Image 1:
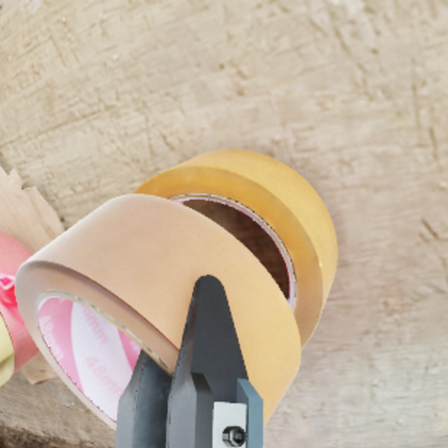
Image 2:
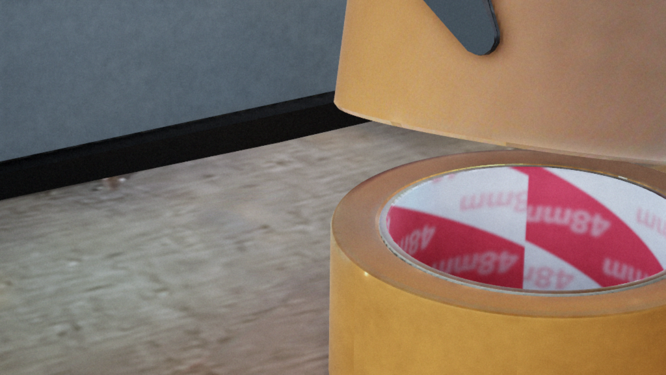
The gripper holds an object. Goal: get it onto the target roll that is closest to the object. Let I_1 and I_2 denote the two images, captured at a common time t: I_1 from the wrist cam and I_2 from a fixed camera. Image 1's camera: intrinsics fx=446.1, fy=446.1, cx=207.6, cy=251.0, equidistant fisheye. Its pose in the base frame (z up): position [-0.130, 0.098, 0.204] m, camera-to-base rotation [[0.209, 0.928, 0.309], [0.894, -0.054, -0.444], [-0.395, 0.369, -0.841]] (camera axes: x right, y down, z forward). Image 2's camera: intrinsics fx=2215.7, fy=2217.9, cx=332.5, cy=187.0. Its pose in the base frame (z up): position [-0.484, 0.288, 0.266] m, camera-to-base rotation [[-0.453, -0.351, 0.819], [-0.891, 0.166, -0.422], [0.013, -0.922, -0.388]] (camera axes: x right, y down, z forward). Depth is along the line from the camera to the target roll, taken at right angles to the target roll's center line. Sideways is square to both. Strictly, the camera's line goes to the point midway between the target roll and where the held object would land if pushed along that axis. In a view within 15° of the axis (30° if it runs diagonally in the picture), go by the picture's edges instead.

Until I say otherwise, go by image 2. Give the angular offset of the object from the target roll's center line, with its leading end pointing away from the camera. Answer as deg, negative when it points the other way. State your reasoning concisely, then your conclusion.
If it were straight, the object would be seen about 69° from end-on
It's seen about 85° from end-on
Its back end leans 85 - 69 = 16° away from the camera, so its leading end points toward the camera
So: -16

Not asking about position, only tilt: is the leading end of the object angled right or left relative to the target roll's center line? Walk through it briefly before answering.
Leading end at (542, 133)
30 mm back along its center line: (560, 12)
If it were straight, that would be at (549, 17)
The difference has a component of 10.9 px right
At about 4.13 px/mm, that's 10.9 / 4.13 = 2.6 mm
Its back end leans asin(2.6 / 30) = 5° that way, so its leading end points left
So: Left
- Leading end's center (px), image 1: (182, 308)
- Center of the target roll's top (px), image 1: (207, 281)
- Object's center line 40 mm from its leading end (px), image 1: (118, 377)
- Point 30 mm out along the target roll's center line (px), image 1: (176, 314)
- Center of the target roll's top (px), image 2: (538, 224)
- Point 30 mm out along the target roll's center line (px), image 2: (544, 112)
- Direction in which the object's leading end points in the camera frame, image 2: [-0.13, 0.98, 0.12]
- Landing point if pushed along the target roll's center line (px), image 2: (538, 223)
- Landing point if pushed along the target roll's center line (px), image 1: (206, 283)
